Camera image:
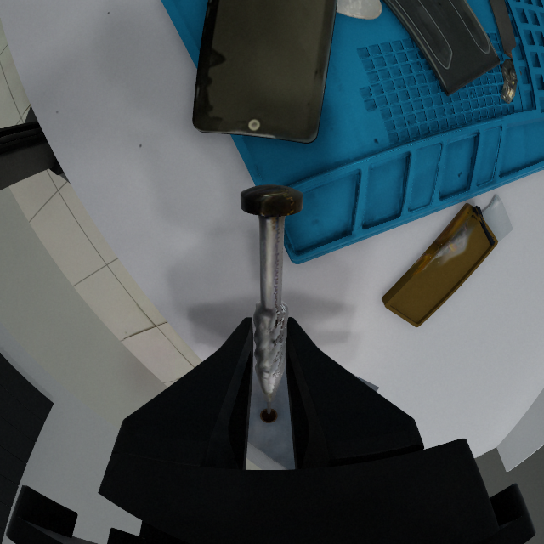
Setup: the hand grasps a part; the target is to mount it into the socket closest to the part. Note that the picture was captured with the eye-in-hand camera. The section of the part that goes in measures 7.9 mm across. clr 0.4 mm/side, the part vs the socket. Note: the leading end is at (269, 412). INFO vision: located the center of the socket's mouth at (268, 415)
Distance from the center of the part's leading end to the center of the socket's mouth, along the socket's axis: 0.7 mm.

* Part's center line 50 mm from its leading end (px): (269, 362)
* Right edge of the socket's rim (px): (276, 415)
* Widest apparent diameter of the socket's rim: 14 px
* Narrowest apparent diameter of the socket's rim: 12 px
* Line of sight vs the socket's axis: 27.4 deg
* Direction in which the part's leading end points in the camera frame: [-0.01, 0.85, 0.53]
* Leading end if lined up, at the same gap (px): (268, 415)
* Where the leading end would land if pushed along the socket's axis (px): (269, 412)

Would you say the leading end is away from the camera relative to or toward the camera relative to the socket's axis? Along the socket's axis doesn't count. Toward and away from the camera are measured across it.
Away

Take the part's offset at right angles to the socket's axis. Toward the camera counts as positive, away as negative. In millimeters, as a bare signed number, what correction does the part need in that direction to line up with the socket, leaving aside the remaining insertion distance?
2
